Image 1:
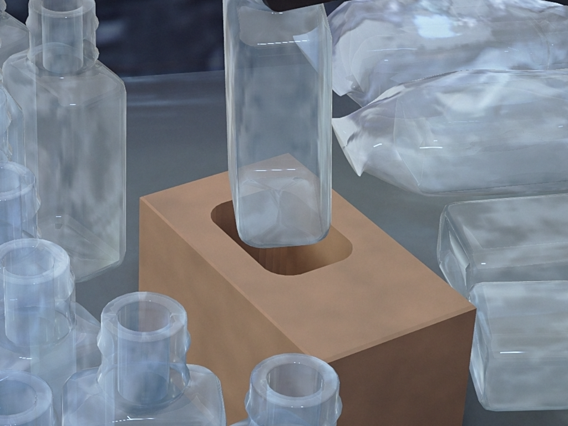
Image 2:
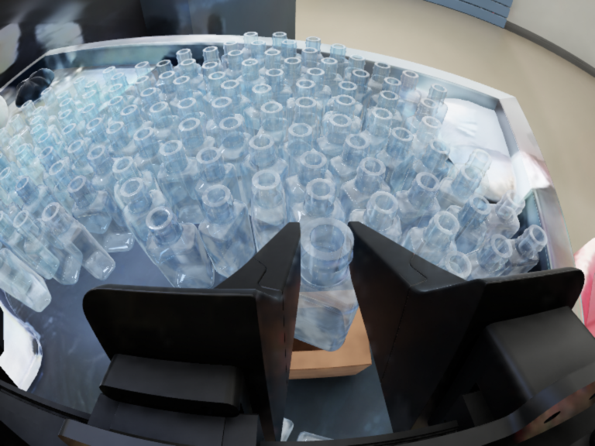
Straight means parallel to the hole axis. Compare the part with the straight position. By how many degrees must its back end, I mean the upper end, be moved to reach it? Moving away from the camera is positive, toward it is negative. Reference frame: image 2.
-4°
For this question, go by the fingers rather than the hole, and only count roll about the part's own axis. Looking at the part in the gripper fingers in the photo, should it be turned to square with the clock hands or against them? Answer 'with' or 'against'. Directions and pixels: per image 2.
against
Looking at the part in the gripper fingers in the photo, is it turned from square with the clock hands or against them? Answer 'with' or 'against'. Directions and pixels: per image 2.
with
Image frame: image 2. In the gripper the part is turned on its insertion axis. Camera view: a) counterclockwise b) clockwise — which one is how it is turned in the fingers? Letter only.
b
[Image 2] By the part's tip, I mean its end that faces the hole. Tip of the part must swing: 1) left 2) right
1
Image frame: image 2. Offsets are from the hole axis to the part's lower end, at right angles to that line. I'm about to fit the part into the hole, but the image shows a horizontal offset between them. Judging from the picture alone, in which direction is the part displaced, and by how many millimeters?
Right, 2 mm.
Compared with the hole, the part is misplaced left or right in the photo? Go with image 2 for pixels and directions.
Right
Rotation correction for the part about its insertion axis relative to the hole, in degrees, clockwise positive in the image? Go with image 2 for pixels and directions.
-27
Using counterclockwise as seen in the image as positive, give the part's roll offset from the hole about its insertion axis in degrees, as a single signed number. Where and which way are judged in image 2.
-27
